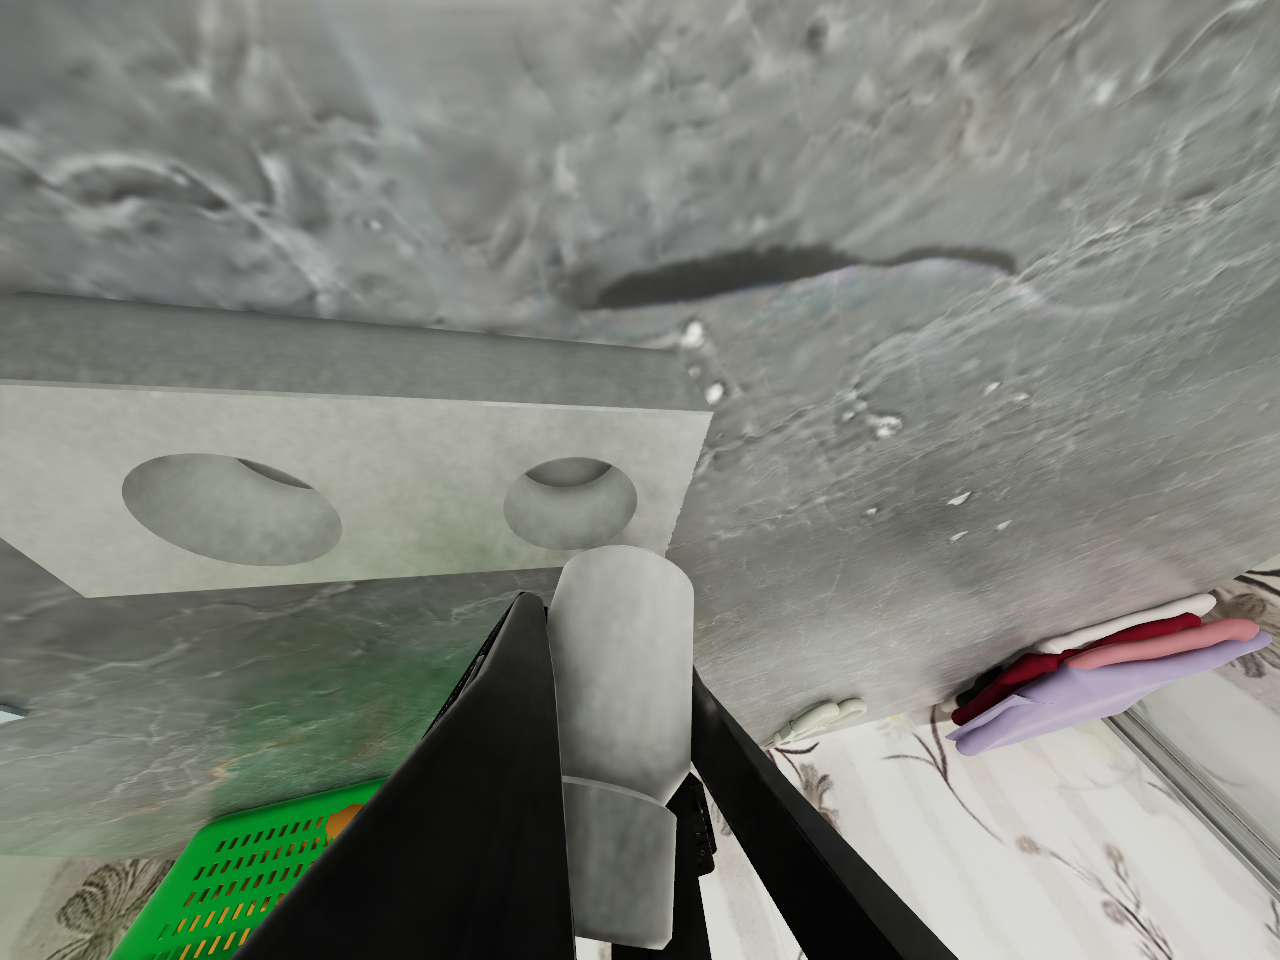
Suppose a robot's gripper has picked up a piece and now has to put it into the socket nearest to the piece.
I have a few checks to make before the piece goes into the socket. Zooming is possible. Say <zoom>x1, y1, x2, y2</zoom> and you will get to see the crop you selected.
<zoom>300, 240, 1020, 960</zoom>
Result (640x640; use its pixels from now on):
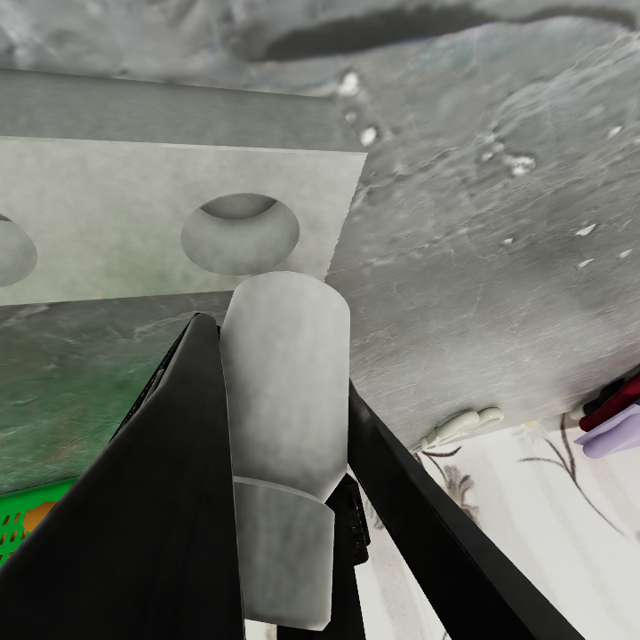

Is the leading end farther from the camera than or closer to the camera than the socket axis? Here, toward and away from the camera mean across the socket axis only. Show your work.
Leading end at (291, 304), socket at (242, 239)
Gap along the axis ≈ 18.2 mm
Pushed straight in, it lands at (280, 251)
Its miss has a component of 18.5 px farther from the camera
Scale that way ≈ 2.37 px/mm
Offset = 18.5 / 2.37 = 7.8 mm
Answer: farther

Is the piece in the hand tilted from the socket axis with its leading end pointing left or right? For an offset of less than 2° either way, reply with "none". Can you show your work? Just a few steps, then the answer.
Leading end at (291, 304)
30 mm back along its center line: (267, 439)
If it were straight, that would be at (319, 439)
The difference has a component of 51.6 px left
At about 5.34 px/mm, that's 51.6 / 5.34 = 9.7 mm
Its tail end leans asin(9.7 / 30) = 19° that way, so its leading end points right
Answer: right

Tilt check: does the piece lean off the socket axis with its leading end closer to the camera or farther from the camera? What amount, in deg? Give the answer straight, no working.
3° farther
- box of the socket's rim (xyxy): [181, 193, 299, 275]
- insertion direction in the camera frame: [-0.20, -0.66, 0.72]
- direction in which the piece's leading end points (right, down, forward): [0.13, -0.64, 0.75]
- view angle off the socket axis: 46°
